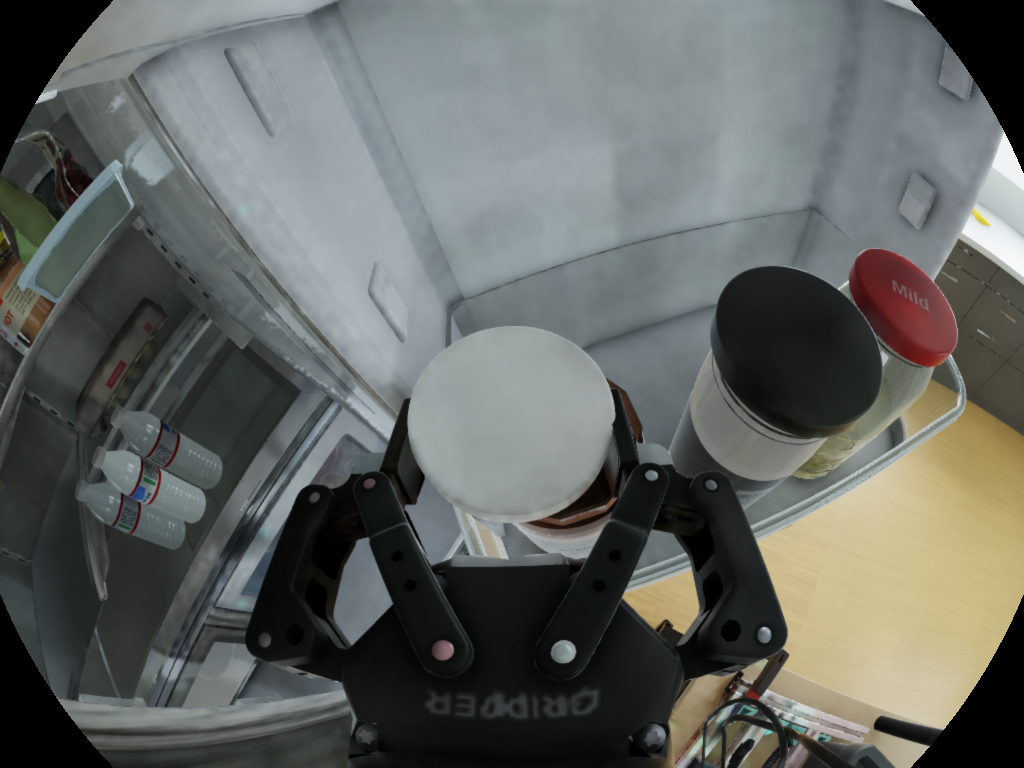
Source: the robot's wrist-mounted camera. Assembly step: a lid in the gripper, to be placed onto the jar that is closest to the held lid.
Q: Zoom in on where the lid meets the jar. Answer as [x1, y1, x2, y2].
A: [400, 270, 770, 640]
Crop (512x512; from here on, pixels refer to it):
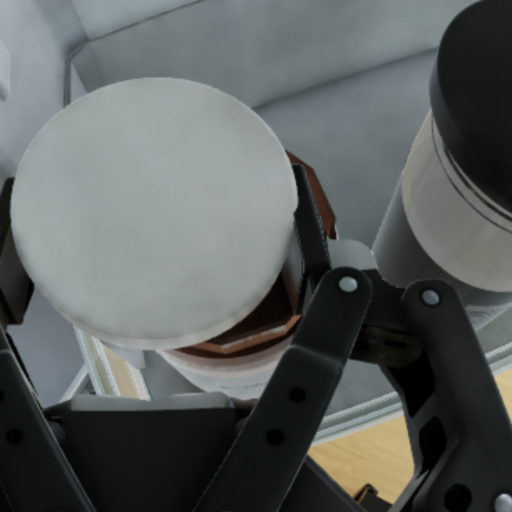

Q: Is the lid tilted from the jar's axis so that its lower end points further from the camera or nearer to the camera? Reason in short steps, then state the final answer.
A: If it were straight, the lid would be seen about 28° from end-on
It's seen about 24° from end-on
Its back end leans 28 - 24 = 4° nearer to the camera, so its lower end points further from the camera
So: further

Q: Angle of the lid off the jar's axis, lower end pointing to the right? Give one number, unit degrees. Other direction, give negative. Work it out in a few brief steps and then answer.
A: Lower end at [155, 216]
10 mm back along its center line: [153, 200]
If it were straight, that would be at [147, 200]
The difference has a component of 5.4 px to the right
At about 3.87 px/mm, that's 5.4 / 3.87 = 1.4 mm
Its back end leans asin(1.4 / 10) = 8° that way, so its lower end points to the left
So: -8

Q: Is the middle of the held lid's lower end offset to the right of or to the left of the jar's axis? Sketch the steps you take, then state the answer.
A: Lower end at [155, 216], jar at [218, 228]
Gap along the axis ≈ 9.0 mm
Pushed straight on, it lands at [161, 229]
Its miss has a component of 53.5 px to the left
Scale that way ≈ 3.49 px/mm
Offset = 53.5 / 3.49 = 15.3 mm
So: left

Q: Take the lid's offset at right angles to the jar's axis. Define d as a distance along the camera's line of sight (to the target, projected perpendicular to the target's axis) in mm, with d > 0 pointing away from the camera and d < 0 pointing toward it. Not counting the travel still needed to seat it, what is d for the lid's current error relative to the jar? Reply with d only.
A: 6.2

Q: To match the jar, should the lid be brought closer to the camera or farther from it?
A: Closer
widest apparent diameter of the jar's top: 230 px
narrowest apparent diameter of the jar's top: 208 px
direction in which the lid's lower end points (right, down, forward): [0.05, 0.50, 0.86]
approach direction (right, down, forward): [0.21, 0.52, 0.83]
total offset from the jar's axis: 16.5 mm
